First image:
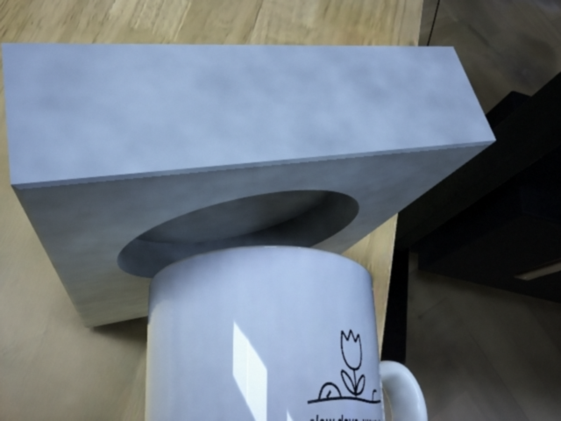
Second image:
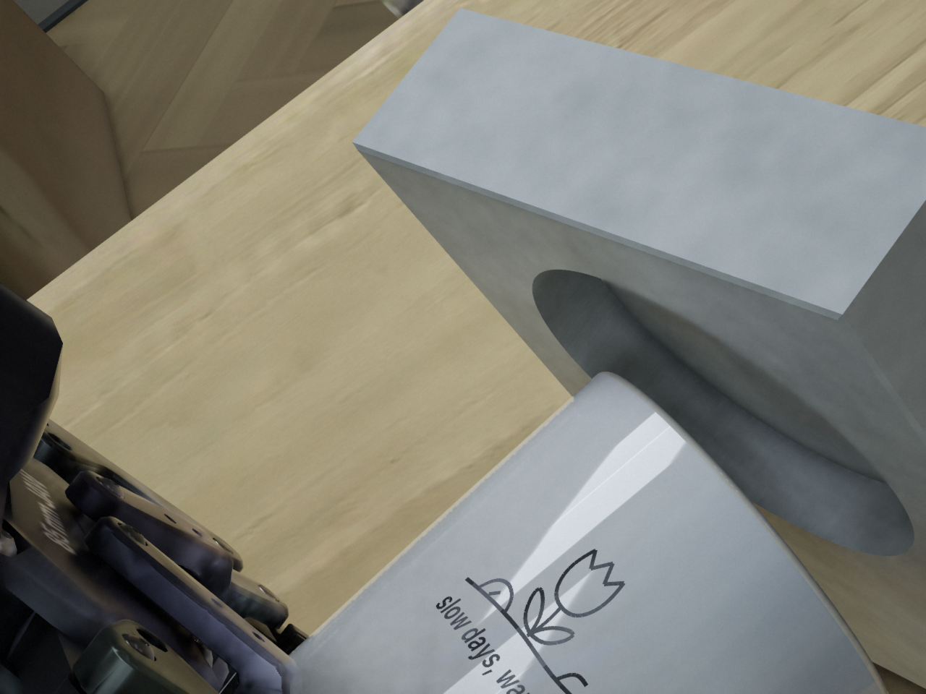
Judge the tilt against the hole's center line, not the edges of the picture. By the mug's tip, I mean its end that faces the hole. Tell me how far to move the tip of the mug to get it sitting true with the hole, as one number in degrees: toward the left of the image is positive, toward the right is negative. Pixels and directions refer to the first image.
11.5°
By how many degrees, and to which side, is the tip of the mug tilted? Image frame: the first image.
11.5° to the right
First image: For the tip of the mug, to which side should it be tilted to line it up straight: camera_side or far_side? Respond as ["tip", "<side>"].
["tip", "camera_side"]
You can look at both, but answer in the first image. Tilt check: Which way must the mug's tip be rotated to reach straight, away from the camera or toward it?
The tip must be rotated 10.1° toward the camera.
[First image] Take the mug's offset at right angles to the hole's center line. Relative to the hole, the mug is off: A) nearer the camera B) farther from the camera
B
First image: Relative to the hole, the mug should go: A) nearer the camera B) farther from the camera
A
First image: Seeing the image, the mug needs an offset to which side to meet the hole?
The left
